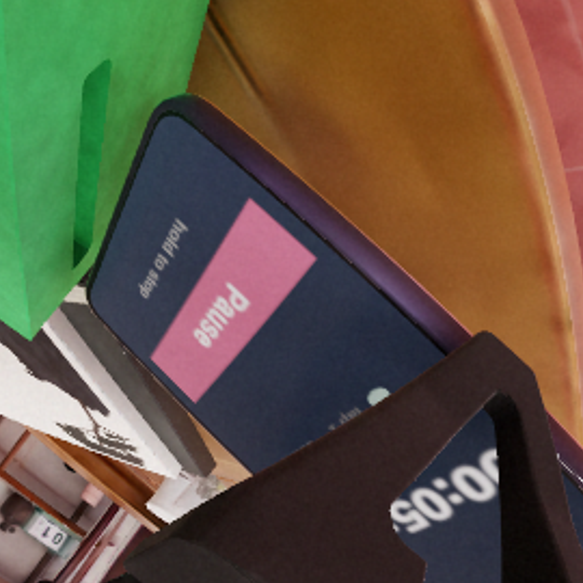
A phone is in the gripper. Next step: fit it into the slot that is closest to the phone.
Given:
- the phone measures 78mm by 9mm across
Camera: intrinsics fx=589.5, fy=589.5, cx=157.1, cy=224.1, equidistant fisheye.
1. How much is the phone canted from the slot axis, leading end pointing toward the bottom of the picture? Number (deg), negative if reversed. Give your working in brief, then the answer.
Leading end at [121, 206]
50 mm back along its center line: [270, 350]
If it were straight, that would be at [297, 314]
The difference has a component of 43.3 px toward the bottom of the picture
At about 4.31 px/mm, that's 43.3 / 4.31 = 10.0 mm
Its tail end leans asin(10.0 / 50) = 12° that way, so its leading end points toward the top of the picture
Answer: -12
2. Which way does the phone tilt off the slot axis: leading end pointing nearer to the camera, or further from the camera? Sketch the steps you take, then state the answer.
If it were straight, the phone would be seen about 76° from end-on
It's seen about 69° from end-on
Its tail end leans 76 - 69 = 7° nearer to the camera, so its leading end points further from the camera
Answer: further
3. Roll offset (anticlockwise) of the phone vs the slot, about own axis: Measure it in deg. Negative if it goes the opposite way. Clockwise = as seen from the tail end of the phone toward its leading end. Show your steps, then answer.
Across its leading end, its midline runs from [110, 212] to [133, 200]
Matched to the slot, that would run from [109, 215] to [134, 197]
So it's rolled about 13° clockwise
Answer: -13
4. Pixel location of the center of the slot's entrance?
[87, 183]
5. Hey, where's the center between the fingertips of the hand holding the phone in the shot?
[388, 443]
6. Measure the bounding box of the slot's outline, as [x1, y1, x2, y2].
[72, 58, 109, 269]
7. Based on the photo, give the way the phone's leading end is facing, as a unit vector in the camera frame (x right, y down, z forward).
[-0.69, -0.66, 0.30]
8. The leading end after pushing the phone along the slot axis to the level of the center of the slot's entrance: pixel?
[89, 186]
